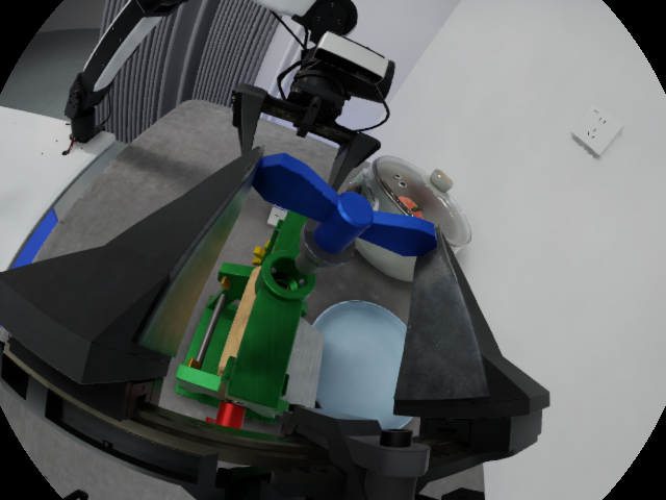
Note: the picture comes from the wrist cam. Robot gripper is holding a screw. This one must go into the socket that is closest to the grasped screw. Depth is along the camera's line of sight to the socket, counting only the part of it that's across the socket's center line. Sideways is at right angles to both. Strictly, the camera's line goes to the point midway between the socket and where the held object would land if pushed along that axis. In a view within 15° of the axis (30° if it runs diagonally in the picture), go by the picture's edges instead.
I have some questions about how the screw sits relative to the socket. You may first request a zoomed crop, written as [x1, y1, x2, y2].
[240, 210, 360, 330]
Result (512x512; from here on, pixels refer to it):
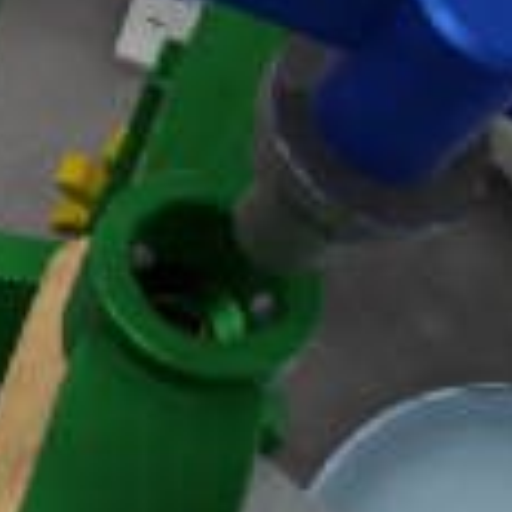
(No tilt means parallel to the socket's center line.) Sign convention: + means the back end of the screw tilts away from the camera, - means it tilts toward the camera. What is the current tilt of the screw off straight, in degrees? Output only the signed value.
-11
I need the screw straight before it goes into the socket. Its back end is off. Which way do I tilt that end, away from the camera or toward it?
Away from the camera.
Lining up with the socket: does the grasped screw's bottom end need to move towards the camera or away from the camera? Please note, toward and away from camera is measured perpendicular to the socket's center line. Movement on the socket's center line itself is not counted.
towards
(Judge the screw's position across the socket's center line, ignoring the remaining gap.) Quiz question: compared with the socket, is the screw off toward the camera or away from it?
Away from it
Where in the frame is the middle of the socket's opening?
(211, 266)
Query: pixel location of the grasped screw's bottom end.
(277, 234)
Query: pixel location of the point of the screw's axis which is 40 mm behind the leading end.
(431, 63)
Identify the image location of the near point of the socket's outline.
(174, 324)
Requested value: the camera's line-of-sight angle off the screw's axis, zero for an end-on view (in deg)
31 degrees
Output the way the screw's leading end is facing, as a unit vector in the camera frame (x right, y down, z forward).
[-0.43, 0.43, 0.79]
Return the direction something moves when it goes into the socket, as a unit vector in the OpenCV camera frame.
[-0.44, 0.59, 0.67]
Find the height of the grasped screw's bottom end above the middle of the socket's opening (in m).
0.0077 m
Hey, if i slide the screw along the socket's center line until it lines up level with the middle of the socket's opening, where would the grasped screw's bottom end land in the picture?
(255, 268)
